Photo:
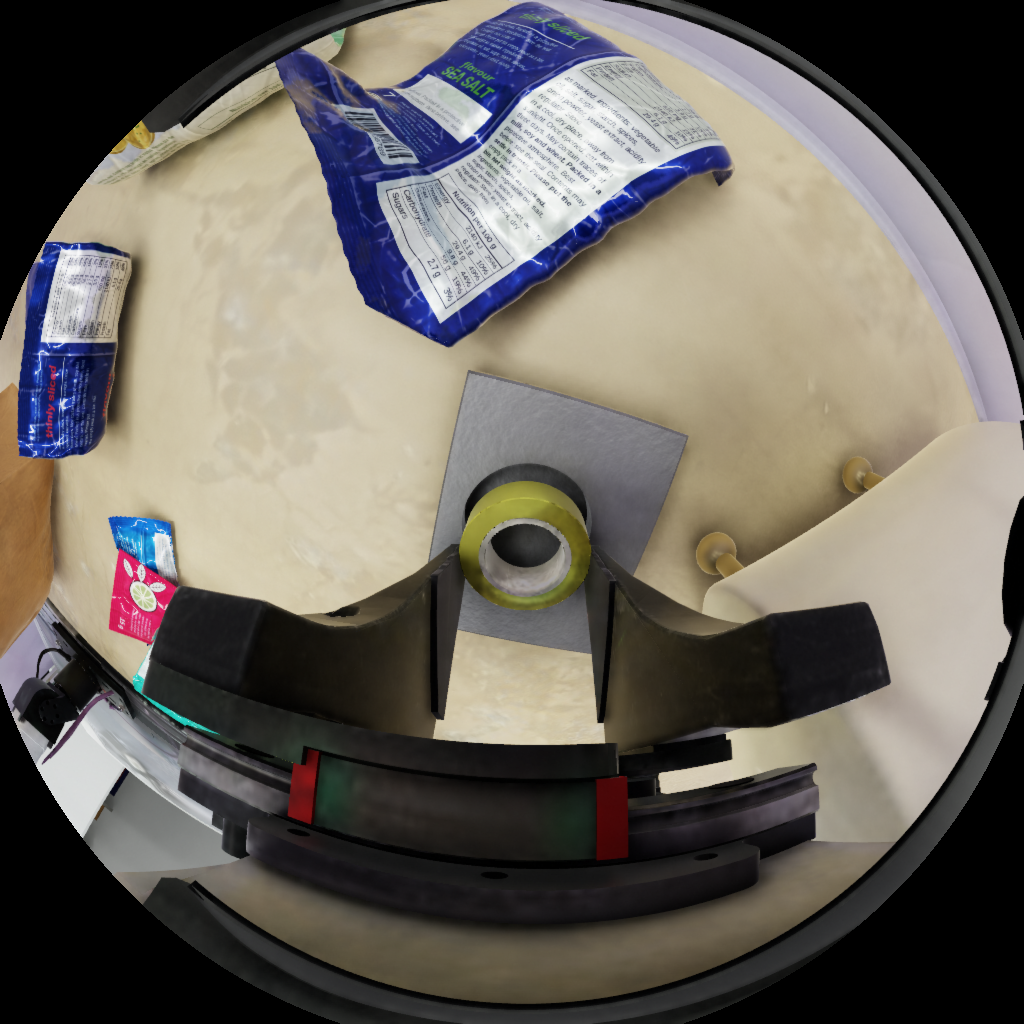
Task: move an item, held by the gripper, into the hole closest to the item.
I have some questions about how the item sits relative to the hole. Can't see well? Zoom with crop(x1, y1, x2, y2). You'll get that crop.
crop(380, 420, 620, 660)
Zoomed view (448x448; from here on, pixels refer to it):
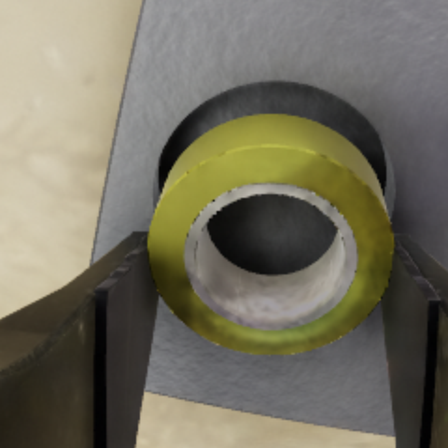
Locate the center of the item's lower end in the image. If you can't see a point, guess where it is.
(272, 219)
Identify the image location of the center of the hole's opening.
(274, 199)
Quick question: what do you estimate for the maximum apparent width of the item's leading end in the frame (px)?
223
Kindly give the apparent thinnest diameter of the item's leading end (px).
196
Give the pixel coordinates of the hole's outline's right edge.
(395, 189)
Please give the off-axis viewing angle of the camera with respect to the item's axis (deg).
29
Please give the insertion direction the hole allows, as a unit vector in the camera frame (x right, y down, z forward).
[0.00, -0.37, 0.93]
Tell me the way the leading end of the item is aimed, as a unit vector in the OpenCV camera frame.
[0.05, -0.42, 0.91]
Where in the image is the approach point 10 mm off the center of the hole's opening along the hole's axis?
(276, 219)
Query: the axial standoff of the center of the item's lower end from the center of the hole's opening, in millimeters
2.7
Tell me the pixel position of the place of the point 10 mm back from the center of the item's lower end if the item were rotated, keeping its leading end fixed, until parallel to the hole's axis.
(274, 240)
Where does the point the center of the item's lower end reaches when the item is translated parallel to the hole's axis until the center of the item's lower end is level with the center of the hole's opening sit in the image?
(271, 214)
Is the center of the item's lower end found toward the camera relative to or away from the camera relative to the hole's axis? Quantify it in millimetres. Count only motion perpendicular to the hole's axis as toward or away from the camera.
3.3 mm away
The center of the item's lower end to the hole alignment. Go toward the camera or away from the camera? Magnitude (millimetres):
3.3 mm toward
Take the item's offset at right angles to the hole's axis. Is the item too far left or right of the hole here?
left
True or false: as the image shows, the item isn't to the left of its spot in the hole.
False
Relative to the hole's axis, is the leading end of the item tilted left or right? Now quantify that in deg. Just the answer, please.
3° right
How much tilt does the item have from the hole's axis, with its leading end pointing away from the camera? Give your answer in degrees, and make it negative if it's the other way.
-3
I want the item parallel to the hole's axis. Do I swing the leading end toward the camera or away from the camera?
away
